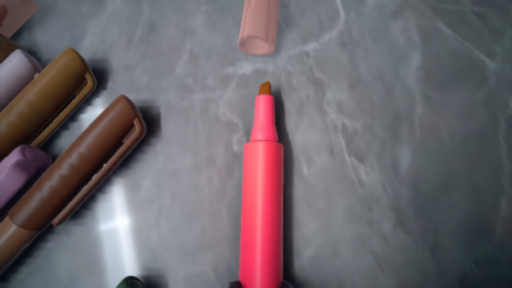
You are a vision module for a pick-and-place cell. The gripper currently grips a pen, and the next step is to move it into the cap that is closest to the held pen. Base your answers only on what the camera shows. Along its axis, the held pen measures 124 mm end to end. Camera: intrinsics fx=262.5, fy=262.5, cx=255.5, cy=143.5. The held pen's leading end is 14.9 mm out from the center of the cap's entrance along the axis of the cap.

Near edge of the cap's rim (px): (255, 38)
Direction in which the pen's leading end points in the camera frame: [0.03, -0.98, 0.19]

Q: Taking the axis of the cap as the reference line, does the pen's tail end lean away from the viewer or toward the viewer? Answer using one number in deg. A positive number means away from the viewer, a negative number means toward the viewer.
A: 0
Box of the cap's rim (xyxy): [242, 38, 267, 53]
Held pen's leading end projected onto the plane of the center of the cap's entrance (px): (270, 47)
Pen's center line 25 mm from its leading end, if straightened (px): (258, 140)
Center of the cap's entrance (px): (255, 46)
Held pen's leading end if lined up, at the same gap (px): (250, 79)

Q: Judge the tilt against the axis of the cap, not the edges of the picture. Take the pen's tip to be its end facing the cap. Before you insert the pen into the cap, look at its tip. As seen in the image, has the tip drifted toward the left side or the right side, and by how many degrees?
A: The left side, 6 degrees

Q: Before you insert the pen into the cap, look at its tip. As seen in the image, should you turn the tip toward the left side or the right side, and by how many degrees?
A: The right side, 6 degrees
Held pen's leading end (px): (266, 80)
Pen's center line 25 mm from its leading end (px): (265, 141)

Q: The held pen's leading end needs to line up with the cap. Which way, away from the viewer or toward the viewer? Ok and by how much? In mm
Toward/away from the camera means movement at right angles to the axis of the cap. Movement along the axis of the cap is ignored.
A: 0 mm

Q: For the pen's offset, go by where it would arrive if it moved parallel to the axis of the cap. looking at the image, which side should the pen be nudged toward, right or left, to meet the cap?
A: left

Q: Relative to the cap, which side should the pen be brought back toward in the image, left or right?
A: Left
